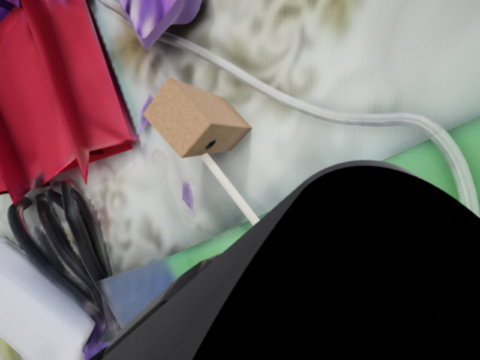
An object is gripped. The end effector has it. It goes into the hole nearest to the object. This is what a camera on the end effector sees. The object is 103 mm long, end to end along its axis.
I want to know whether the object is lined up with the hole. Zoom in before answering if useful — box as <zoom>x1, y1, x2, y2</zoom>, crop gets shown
<zoom>170, 120, 270, 220</zoom>
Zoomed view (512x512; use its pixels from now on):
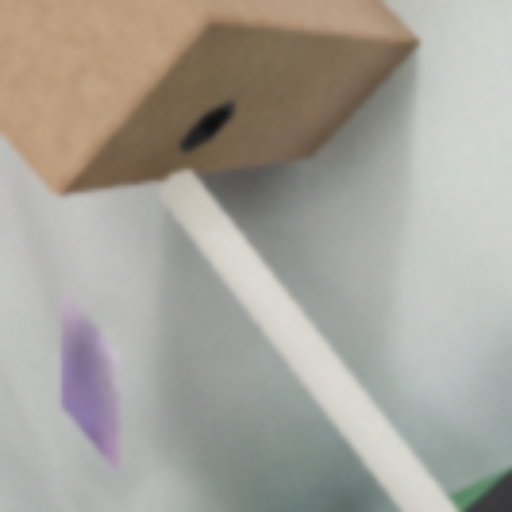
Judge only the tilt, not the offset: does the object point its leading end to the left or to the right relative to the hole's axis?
right
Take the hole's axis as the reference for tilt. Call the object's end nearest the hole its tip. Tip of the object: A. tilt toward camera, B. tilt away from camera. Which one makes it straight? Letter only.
A
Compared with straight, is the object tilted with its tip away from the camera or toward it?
It's tilted with its tip away from the camera.
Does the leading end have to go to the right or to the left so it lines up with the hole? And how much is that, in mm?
right, 5.8 mm
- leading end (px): (174, 182)
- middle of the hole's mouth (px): (208, 127)
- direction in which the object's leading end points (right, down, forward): [-0.60, -0.76, 0.25]
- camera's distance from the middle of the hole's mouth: 11.9 cm
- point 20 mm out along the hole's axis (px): (350, 285)
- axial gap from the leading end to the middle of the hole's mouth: 1.7 mm
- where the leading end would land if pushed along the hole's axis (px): (162, 168)
